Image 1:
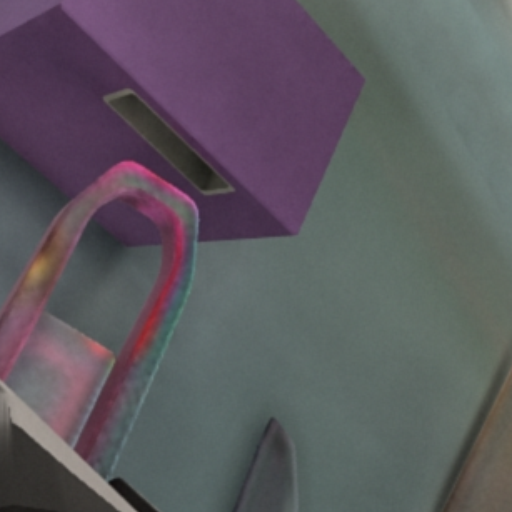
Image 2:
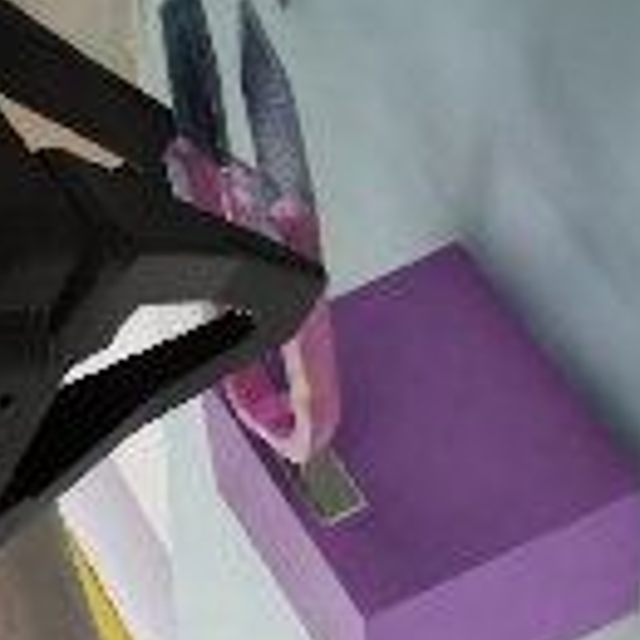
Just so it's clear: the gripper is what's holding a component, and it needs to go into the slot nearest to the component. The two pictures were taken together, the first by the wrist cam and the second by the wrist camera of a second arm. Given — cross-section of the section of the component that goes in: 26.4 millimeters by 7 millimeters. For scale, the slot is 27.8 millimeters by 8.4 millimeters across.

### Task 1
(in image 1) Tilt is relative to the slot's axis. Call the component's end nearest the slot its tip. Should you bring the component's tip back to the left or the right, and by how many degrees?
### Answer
The right, 2°

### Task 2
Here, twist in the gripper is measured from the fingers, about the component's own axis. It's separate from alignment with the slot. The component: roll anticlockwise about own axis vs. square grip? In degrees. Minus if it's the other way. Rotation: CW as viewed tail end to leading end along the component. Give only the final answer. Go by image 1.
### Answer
+12

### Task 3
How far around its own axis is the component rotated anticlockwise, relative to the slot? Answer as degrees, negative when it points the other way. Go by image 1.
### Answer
+16

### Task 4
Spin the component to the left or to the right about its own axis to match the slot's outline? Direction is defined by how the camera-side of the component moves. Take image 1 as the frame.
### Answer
right

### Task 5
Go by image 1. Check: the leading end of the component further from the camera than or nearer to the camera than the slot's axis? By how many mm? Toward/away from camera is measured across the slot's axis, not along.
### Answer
3.4 mm nearer

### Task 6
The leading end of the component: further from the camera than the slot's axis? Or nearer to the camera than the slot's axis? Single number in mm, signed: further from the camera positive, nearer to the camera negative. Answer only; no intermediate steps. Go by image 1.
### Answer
-3.4
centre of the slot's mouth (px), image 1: [169, 144]
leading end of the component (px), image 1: [156, 184]
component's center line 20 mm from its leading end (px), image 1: [109, 278]
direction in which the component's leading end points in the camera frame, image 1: [0.45, -0.78, 0.44]
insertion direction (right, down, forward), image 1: [0.47, -0.77, 0.43]
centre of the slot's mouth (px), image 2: [305, 456]
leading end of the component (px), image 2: [283, 432]
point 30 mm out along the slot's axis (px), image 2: [293, 354]
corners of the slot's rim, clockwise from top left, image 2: [249, 413], [290, 394], [363, 501], [321, 521]
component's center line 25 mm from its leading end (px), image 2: [268, 345]
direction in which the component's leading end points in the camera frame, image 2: [0.23, 0.56, 0.80]
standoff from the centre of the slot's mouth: 10.4 mm
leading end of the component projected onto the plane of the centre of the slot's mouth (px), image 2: [288, 466]
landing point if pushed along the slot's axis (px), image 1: [180, 140]
